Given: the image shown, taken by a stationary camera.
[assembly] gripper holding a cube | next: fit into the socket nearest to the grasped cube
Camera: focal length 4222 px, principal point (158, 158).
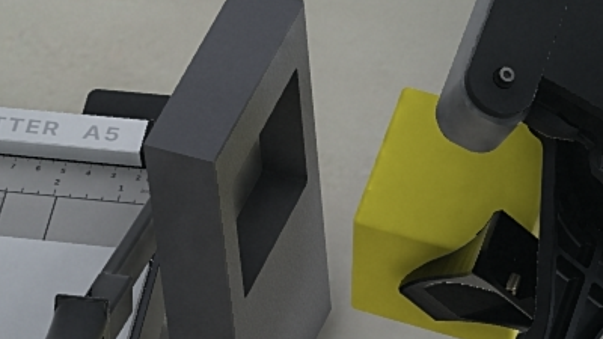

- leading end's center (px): (375, 197)
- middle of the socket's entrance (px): (270, 183)
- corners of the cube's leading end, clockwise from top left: (403, 83), (398, 176), (349, 309), (351, 219)
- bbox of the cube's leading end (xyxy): [349, 83, 403, 309]
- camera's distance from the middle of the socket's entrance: 153.3 cm
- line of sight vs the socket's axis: 72.3 degrees
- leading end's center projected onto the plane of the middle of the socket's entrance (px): (270, 170)

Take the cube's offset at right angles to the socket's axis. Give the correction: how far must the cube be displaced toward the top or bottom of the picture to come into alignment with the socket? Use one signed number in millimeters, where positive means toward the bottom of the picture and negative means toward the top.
+4 mm

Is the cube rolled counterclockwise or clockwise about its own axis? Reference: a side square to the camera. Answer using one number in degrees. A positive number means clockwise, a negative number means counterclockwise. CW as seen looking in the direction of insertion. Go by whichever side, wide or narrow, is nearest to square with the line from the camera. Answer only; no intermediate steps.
31.5

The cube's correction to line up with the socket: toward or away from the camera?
Away

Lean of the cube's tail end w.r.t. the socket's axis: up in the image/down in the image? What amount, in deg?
down, 1.3 degrees

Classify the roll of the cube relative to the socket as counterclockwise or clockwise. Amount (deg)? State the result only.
counterclockwise, 8.2 degrees

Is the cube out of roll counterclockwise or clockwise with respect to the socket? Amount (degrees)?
counterclockwise, 8.2 degrees

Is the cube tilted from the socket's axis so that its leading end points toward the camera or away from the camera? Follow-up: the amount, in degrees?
toward, 8.1 degrees
